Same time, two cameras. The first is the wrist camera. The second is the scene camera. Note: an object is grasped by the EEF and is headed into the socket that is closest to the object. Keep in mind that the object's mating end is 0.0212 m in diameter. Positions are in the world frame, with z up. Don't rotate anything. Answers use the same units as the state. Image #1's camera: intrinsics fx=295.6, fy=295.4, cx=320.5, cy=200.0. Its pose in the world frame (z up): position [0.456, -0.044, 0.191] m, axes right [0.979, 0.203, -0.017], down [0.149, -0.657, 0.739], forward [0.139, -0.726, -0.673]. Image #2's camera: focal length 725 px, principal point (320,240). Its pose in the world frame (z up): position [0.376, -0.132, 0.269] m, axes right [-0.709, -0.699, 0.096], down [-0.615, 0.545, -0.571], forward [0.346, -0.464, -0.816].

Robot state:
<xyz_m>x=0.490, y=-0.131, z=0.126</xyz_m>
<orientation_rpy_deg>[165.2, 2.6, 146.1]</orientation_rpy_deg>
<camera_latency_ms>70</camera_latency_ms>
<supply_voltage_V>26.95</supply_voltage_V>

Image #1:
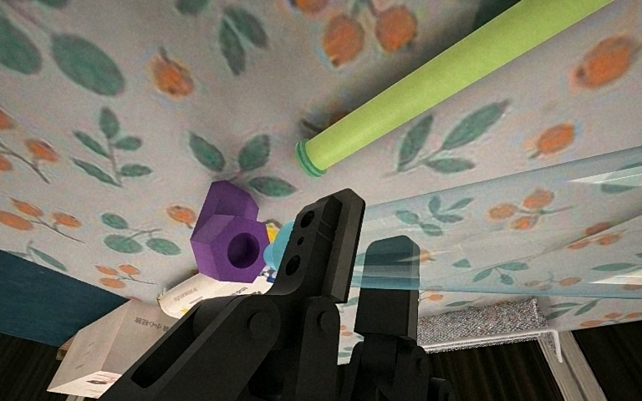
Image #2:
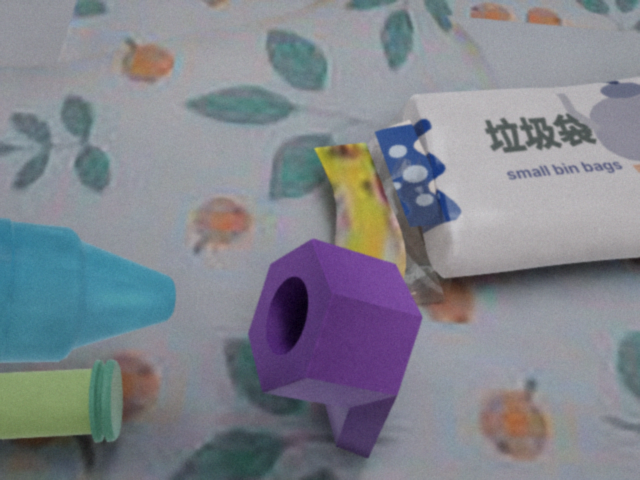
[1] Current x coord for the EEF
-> 0.490
